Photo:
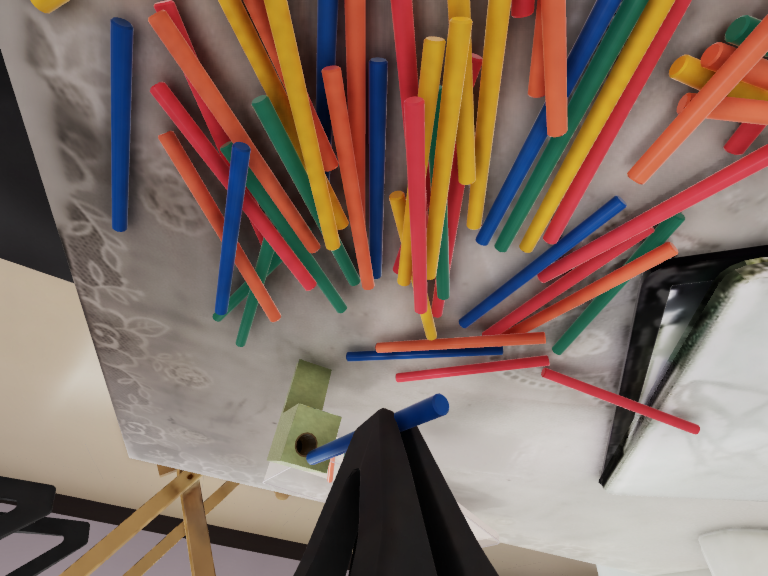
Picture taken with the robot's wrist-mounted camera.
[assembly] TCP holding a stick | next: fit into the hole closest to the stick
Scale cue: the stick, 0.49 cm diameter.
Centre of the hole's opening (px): (306, 444)
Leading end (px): (312, 457)
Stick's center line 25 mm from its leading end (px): (342, 445)
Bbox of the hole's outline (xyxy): [296, 433, 315, 455]
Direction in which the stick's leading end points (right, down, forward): [-0.52, 0.48, 0.71]
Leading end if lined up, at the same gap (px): (310, 444)
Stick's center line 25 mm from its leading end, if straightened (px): (331, 457)
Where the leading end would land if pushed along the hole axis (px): (308, 457)
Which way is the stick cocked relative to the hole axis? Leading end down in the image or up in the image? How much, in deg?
Down, 8 deg
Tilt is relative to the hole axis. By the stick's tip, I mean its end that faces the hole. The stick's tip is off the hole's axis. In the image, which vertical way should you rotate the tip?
Up
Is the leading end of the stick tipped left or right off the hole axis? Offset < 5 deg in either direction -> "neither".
Left
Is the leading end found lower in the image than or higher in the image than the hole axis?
Lower
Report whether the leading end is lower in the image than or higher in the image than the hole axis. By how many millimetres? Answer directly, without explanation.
Lower, 4.6 mm
